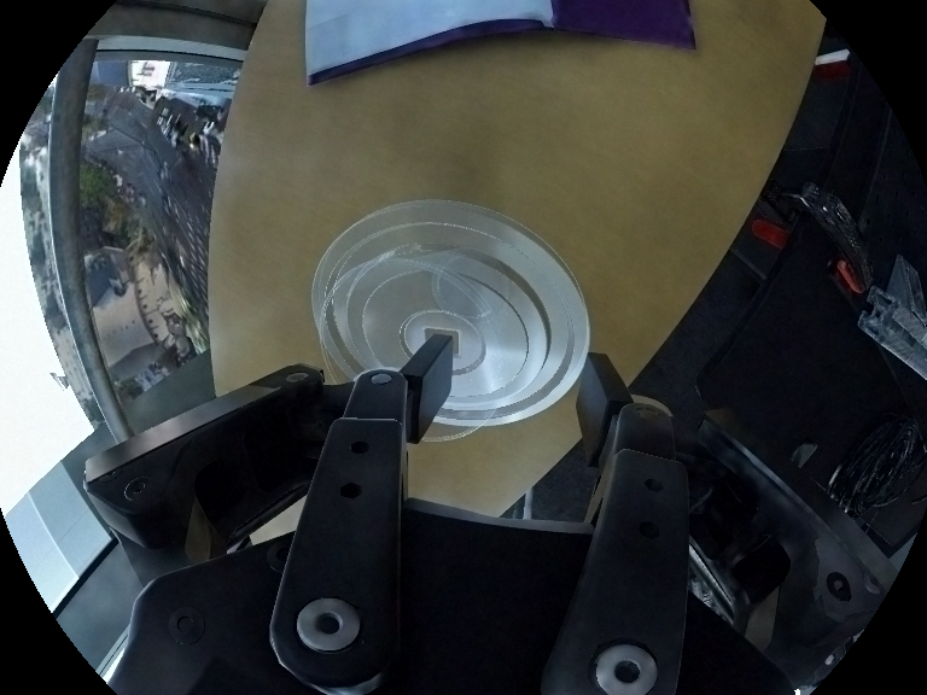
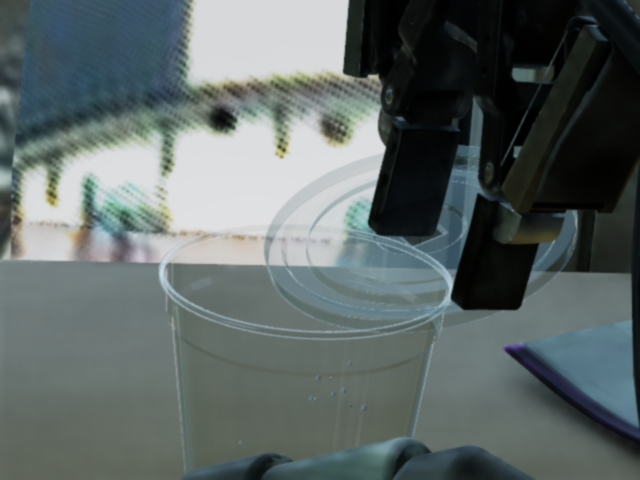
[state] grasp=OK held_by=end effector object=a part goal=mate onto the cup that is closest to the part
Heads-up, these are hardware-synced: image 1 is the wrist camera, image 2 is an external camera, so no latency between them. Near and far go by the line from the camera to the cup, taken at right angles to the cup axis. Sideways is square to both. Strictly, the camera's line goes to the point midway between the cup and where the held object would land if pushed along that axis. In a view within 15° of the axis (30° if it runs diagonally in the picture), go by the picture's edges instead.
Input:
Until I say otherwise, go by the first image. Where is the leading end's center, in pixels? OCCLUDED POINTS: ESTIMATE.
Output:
(444, 335)
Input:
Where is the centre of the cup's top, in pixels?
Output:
(403, 362)
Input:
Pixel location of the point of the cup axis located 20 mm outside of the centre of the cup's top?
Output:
(383, 385)
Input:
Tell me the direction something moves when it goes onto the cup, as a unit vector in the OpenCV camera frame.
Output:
[0.27, -0.45, 0.85]
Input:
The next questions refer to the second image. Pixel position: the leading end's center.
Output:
(421, 241)
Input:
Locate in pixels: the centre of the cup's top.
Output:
(306, 275)
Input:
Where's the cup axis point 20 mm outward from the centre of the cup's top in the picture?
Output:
(310, 217)
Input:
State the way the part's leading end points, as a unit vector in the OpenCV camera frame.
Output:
[0.14, 0.83, 0.54]
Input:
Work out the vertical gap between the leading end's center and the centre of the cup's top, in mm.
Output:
18.0
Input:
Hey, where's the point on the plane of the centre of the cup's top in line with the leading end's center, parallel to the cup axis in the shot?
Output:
(417, 294)
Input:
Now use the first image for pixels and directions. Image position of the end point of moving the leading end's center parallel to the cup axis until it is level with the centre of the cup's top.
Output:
(459, 316)
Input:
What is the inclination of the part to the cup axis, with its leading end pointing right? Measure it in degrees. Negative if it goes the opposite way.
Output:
-14
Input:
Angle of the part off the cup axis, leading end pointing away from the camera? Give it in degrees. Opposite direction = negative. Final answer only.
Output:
-10
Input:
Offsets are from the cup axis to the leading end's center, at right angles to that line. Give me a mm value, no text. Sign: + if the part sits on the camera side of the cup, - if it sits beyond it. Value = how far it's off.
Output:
36.2
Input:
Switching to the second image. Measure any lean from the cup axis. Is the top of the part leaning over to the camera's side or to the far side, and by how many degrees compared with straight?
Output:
To the camera's side, 13 degrees.
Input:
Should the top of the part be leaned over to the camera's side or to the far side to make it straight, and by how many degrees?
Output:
To the far side, 13 degrees.
